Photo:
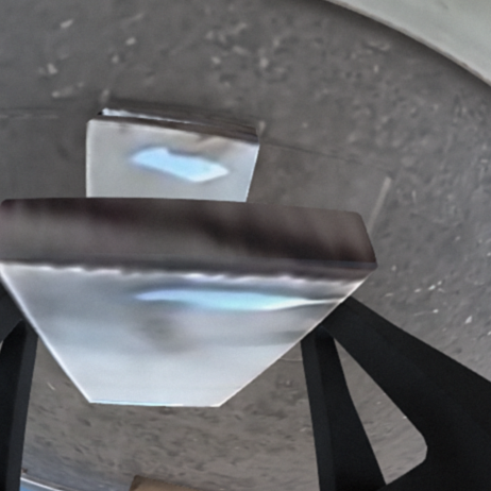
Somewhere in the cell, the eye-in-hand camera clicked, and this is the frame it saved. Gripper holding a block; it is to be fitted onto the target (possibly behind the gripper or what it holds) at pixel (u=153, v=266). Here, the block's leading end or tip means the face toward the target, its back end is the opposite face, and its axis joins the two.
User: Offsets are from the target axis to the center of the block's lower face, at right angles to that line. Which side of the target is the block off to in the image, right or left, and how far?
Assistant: Right, 13 mm
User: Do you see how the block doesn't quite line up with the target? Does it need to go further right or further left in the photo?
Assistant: It needs to go further left.
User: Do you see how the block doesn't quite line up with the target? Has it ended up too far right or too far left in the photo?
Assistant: It's ended up too far right.
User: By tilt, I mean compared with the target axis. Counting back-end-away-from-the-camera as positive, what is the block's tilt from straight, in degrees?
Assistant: 17 degrees
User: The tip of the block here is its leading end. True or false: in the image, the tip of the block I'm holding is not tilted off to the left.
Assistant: False
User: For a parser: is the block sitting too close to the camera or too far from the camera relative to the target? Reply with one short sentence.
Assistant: It is too close to the camera.
